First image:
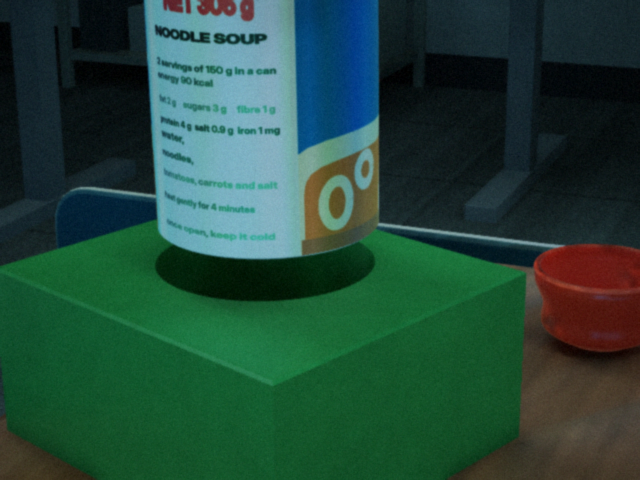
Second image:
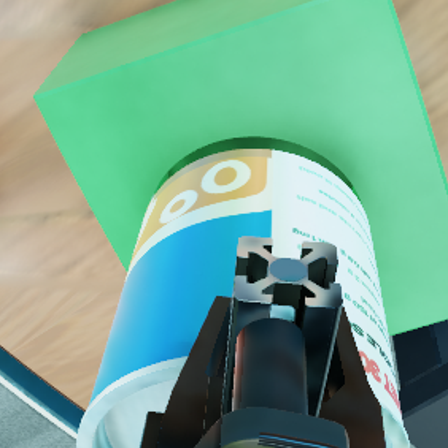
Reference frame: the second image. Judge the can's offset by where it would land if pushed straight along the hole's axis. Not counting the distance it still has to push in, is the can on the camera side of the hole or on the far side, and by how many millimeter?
On the camera side, 4.2 mm.
